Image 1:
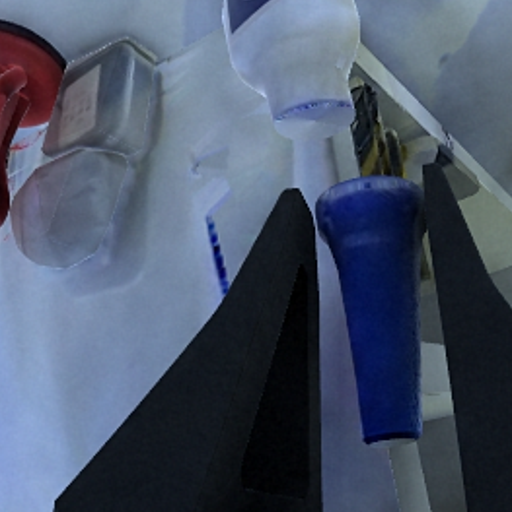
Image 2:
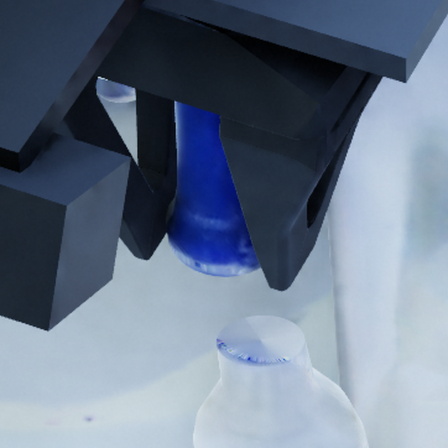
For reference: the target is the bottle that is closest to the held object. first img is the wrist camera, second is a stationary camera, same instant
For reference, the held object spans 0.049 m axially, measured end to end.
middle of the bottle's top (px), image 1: (314, 121)
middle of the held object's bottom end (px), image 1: (370, 204)
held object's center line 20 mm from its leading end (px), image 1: (380, 292)
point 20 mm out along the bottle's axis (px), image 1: (327, 204)
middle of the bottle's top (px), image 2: (260, 340)
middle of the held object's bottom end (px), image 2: (225, 237)
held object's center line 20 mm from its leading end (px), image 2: (215, 166)
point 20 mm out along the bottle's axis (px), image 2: (254, 258)
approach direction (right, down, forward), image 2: [0.02, 0.80, 0.60]
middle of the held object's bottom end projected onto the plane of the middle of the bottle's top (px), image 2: (232, 320)
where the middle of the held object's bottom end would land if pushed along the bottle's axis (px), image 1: (354, 122)
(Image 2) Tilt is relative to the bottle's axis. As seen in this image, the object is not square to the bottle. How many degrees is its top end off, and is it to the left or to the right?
1.8 degrees, to the left
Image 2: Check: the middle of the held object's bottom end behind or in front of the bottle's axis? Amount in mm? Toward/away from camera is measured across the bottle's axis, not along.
7.5 mm behind
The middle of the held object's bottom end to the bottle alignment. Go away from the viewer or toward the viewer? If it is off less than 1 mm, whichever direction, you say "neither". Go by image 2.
toward
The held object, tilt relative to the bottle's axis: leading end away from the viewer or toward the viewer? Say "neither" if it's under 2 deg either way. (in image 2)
away
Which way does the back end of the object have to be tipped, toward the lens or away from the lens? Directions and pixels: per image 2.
Away from the lens
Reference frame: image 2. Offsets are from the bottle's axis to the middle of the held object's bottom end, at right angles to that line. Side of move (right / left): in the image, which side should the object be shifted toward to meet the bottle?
Right
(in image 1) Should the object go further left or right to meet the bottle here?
left
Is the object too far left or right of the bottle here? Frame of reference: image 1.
right
